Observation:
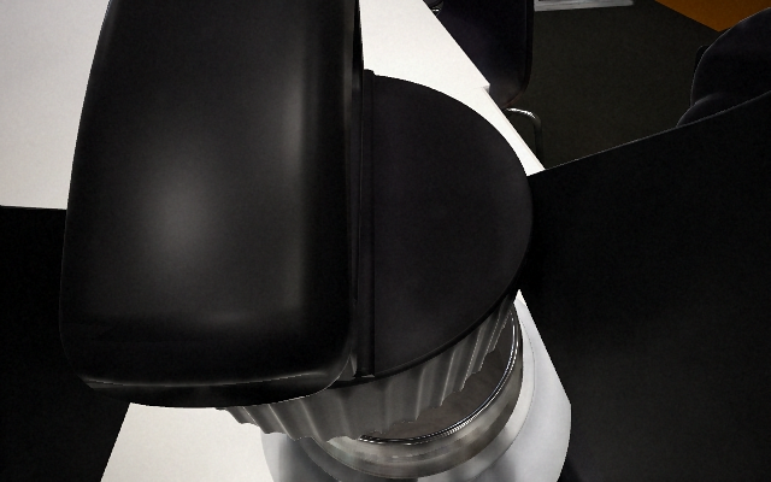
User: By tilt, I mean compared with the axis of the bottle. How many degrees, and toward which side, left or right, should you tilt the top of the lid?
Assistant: 4.3 degrees, left
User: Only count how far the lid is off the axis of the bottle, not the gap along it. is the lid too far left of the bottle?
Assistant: yes
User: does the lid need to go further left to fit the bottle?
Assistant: no
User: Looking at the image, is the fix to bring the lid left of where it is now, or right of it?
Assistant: The fix is to bring it right.
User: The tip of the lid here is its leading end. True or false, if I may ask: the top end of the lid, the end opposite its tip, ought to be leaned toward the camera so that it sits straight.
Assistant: False
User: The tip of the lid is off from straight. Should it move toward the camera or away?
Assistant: toward
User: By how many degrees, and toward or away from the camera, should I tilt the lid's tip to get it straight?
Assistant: 3.2 degrees, toward the camera.
